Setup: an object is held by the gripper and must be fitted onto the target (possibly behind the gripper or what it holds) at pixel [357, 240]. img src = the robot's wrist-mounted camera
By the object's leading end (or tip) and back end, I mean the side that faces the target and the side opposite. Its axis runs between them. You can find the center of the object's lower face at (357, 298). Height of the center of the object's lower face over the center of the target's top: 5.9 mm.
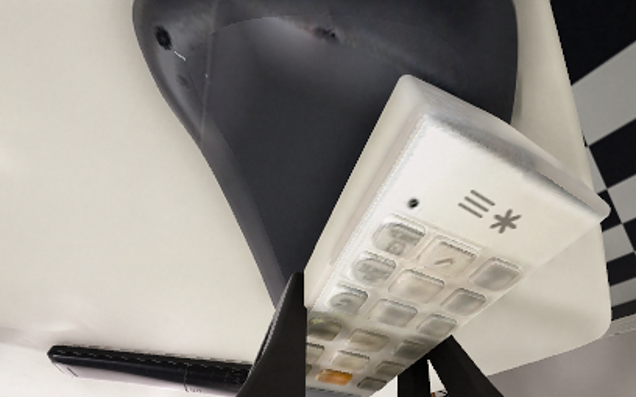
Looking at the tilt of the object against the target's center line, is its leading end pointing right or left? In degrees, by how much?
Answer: left, 1 degree
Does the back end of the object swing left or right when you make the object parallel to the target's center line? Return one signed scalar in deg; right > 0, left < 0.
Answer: -1
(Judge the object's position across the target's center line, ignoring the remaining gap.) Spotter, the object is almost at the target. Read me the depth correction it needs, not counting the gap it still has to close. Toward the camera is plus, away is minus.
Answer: +23.9 mm
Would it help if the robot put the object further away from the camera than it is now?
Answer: No
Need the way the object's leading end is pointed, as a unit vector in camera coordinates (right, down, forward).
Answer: [-0.02, -0.69, 0.73]
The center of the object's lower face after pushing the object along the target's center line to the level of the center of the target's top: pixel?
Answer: (357, 285)
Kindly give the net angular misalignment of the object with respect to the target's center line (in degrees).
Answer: 5 degrees
